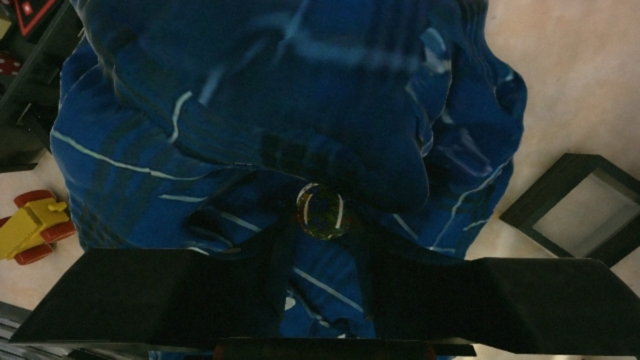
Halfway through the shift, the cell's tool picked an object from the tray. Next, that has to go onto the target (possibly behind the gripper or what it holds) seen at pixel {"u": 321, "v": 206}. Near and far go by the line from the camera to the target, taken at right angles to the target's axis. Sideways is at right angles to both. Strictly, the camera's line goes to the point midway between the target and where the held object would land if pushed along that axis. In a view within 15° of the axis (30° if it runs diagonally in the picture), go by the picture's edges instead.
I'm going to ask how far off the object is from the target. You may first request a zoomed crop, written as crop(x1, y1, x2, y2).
crop(270, 150, 390, 270)
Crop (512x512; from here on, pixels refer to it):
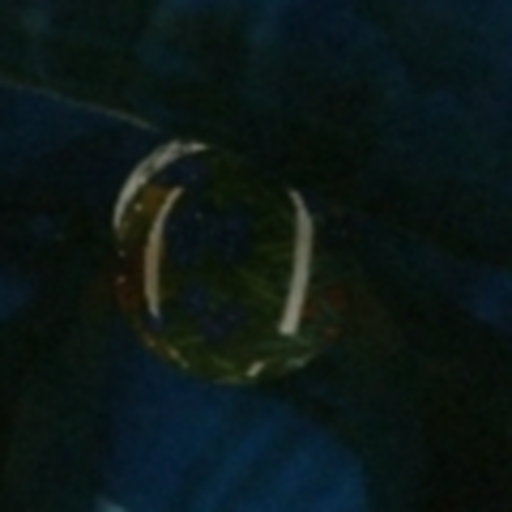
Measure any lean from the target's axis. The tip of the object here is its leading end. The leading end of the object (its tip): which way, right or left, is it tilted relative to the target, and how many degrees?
Left, 7°
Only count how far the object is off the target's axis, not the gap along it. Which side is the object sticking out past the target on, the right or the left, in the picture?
right
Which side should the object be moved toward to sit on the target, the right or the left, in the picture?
left
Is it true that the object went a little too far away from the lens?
No
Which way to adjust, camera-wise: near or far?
Far.
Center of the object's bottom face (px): (235, 264)
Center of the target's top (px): (219, 239)
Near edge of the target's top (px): (259, 140)
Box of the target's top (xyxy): [113, 133, 328, 341]
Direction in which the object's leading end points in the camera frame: [0.02, -0.20, 0.98]
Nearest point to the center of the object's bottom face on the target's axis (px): (208, 263)
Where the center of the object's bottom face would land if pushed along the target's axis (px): (243, 240)
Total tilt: 8 deg
